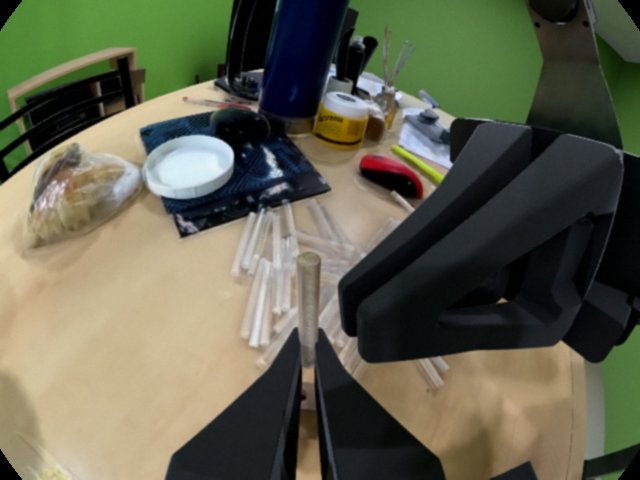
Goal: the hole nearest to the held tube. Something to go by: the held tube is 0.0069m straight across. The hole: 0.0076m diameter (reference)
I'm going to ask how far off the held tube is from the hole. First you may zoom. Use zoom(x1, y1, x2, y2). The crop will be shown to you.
zoom(230, 320, 380, 470)
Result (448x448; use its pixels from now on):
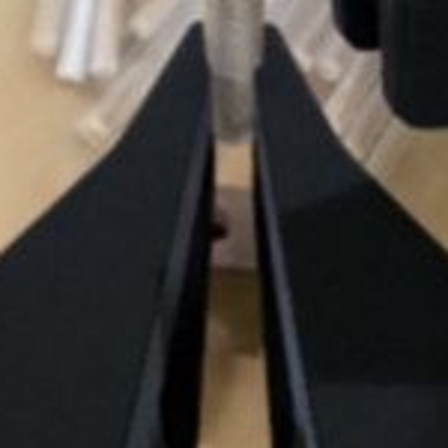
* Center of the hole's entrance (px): [209, 223]
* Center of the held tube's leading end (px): [235, 126]
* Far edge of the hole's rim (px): [210, 204]
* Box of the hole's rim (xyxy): [186, 204, 232, 242]
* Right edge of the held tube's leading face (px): [260, 127]
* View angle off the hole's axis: 33 degrees
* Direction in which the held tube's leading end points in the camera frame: [-0.03, 0.84, 0.54]
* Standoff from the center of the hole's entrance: 28.3 mm
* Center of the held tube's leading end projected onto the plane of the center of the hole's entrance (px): [226, 233]
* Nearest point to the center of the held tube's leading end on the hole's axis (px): [215, 114]
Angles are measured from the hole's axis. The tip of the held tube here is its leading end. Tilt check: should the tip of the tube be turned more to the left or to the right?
left
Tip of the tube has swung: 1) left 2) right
2
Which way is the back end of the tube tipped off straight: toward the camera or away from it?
The back end is tipped toward the camera.
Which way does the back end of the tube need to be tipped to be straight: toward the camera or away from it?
The back end needs to be tipped away from the camera.
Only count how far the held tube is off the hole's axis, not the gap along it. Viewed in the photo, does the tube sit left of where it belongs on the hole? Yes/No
No
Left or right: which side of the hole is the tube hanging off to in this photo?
right
